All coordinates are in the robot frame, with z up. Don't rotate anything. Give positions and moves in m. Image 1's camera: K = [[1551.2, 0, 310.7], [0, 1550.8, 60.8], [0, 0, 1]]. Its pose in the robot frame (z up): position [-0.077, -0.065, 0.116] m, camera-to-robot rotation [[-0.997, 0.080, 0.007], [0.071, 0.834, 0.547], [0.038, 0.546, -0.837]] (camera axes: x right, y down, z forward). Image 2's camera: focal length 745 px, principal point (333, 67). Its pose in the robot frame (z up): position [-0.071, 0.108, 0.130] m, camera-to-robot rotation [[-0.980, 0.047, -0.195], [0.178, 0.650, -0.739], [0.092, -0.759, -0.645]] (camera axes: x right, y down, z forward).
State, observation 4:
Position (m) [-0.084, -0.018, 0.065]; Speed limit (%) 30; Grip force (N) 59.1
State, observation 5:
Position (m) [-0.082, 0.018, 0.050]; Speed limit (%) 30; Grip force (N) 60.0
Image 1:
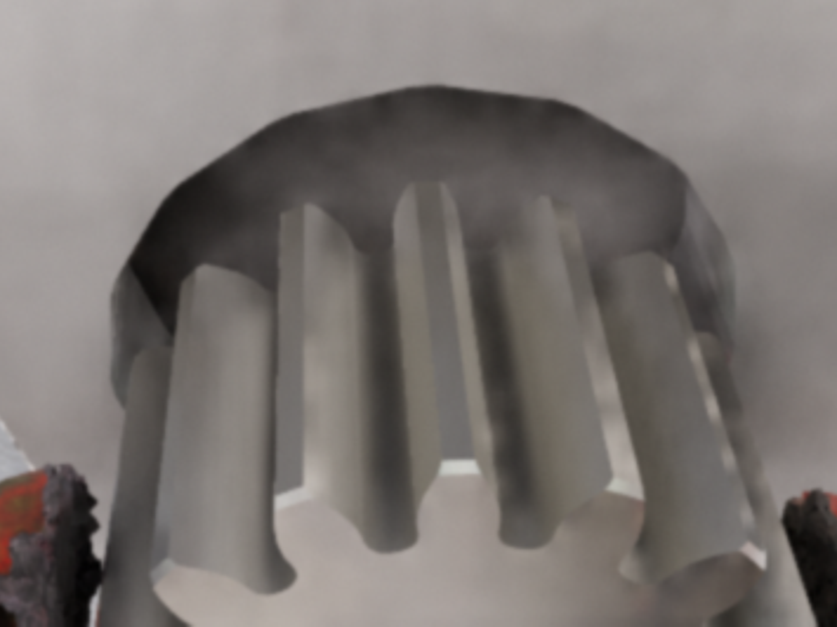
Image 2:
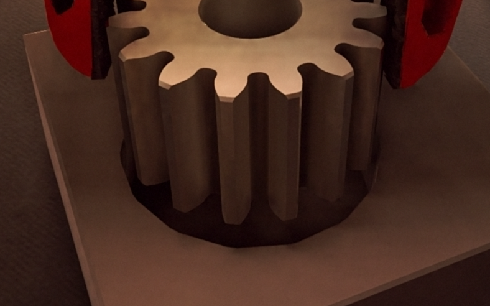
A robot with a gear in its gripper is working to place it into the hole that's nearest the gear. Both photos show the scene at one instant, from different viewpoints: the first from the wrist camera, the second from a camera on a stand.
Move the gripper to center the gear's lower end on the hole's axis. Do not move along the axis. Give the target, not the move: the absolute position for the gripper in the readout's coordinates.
[-0.082, 0.016, 0.050]
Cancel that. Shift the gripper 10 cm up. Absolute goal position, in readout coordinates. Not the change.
[-0.082, 0.018, 0.150]
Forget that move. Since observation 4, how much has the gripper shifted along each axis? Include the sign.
[0.002, 0.036, -0.015]
